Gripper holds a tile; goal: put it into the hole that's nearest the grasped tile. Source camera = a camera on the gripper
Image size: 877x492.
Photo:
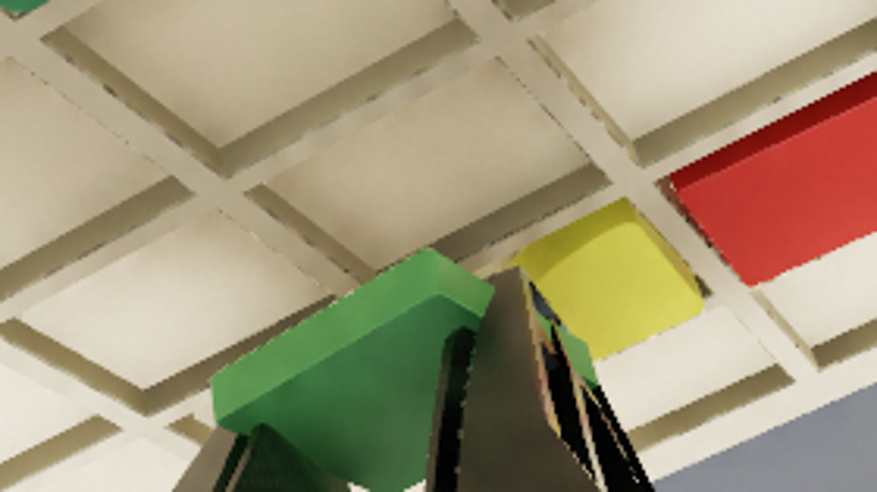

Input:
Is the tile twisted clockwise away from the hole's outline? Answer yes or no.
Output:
No
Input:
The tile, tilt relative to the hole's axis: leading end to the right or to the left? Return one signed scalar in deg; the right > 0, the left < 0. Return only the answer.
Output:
2.8
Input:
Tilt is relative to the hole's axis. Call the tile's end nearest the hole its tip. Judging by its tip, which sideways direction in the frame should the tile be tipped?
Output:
Left
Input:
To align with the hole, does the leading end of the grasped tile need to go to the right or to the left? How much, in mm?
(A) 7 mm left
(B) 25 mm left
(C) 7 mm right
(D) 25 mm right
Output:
C
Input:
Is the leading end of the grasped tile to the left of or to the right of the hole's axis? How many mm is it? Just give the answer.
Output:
Left, 7 mm
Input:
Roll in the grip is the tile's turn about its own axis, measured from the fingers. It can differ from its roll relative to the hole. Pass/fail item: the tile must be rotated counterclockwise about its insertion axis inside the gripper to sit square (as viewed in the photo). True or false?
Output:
False
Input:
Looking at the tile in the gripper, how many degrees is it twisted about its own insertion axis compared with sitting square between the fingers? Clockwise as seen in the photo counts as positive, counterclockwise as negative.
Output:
-9.4°
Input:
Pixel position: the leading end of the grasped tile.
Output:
[401, 358]
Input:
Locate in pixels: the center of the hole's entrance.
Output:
[435, 188]
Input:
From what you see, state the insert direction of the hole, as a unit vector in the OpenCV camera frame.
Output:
[-0.22, -0.79, 0.58]
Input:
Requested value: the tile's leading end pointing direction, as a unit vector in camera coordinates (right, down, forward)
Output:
[-0.16, -0.78, 0.61]
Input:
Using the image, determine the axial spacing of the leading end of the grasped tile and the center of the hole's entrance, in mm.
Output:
16 mm
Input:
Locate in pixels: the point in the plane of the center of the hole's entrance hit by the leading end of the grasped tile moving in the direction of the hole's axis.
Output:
[362, 218]
